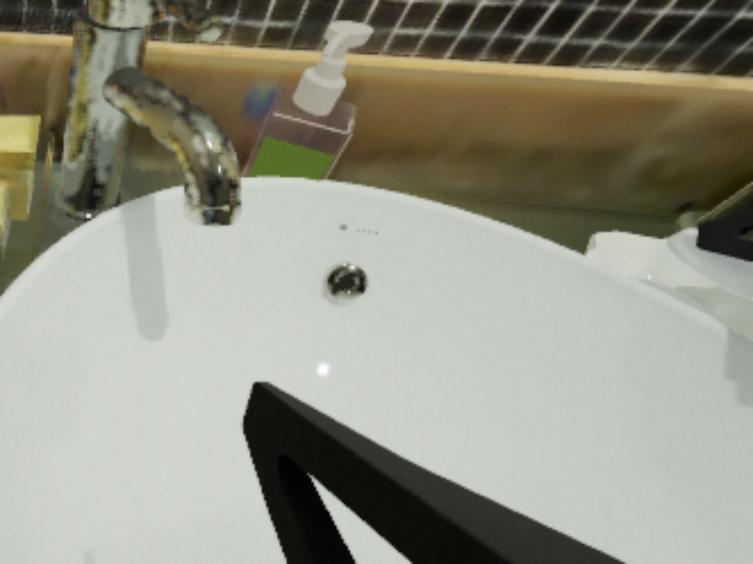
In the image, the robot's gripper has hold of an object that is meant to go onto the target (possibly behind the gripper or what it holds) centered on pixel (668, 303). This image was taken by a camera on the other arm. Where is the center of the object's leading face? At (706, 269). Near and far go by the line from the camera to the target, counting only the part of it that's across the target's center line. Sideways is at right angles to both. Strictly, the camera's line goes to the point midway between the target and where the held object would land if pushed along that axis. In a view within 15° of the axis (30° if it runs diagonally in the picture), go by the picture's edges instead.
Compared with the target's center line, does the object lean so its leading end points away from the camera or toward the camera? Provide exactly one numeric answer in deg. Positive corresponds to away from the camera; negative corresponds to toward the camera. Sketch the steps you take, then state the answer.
If it were straight, the object would be seen about 65° from end-on
It's seen about 79° from end-on
Its back end leans 79 - 65 = 14° away from the camera, so its leading end points toward the camera
Final answer: -14
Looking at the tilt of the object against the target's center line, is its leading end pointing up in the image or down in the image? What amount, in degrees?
Up, 7 degrees
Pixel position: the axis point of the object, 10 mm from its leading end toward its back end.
(729, 258)
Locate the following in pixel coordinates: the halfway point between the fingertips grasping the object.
(727, 245)
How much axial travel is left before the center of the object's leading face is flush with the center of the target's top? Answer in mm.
31.1 mm
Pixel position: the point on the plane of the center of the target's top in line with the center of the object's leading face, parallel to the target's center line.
(654, 301)
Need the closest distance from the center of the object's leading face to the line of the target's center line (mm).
7.7 mm
